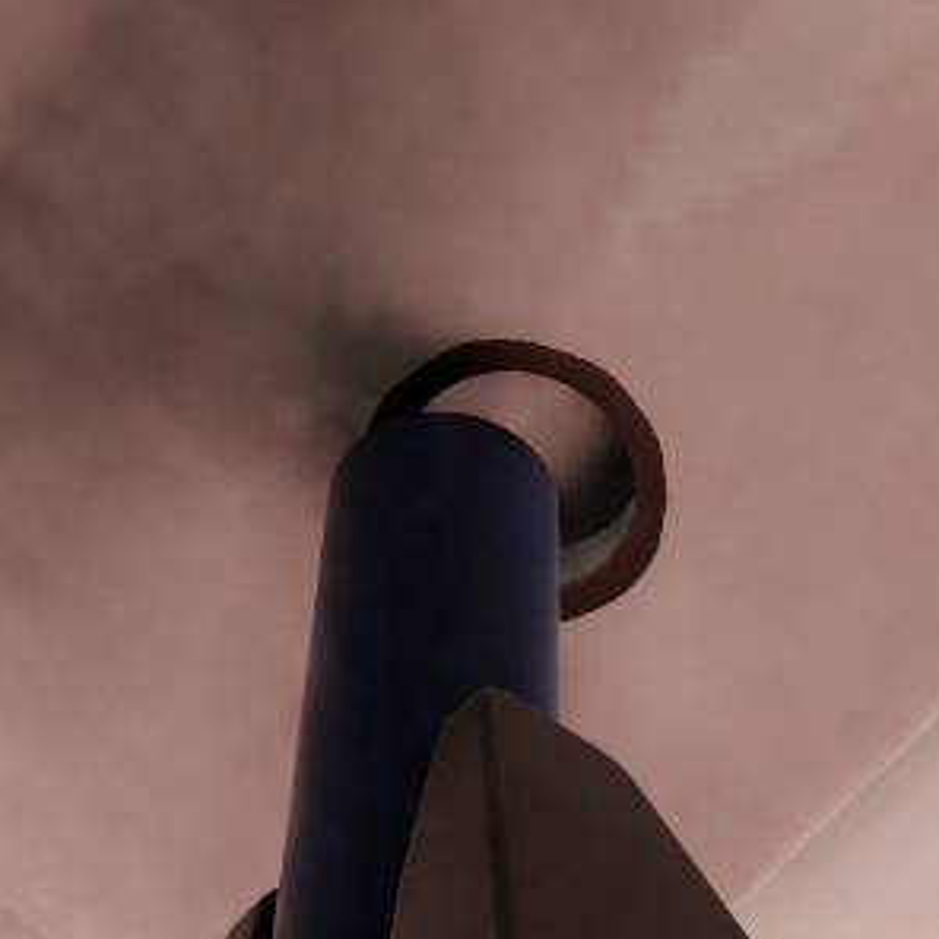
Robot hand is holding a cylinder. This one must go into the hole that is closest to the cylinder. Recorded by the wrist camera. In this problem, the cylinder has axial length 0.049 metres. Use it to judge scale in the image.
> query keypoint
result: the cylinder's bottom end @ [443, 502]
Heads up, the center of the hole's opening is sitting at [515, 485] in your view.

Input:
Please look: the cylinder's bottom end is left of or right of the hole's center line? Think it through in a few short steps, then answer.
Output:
Leading end at [443, 502], hole at [515, 485]
Gap along the axis ≈ 5.4 mm
Pushed straight in, it lands at [455, 472]
Its miss has a component of 60.5 px left
Scale that way ≈ 14.04 px/mm
Offset = 60.5 / 14.04 = 4.3 mm
Answer: Left
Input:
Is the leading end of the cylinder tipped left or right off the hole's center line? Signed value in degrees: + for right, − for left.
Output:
-11
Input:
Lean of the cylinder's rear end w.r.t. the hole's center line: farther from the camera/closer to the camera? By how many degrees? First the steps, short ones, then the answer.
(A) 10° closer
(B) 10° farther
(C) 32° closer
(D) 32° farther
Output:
Leading end at [443, 502]
20 mm back along its center line: [431, 697]
If it were straight, that would be at [389, 630]
The difference has a component of 50.8 px farther from the camera
At about 14.39 px/mm, that's 50.8 / 14.39 = 3.5 mm
Its rear end leans asin(3.5 / 20) = 10° that way, so its leading end points closer to the camera
Answer: B
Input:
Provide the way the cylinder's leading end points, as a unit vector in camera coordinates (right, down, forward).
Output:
[0.06, -0.45, 0.89]
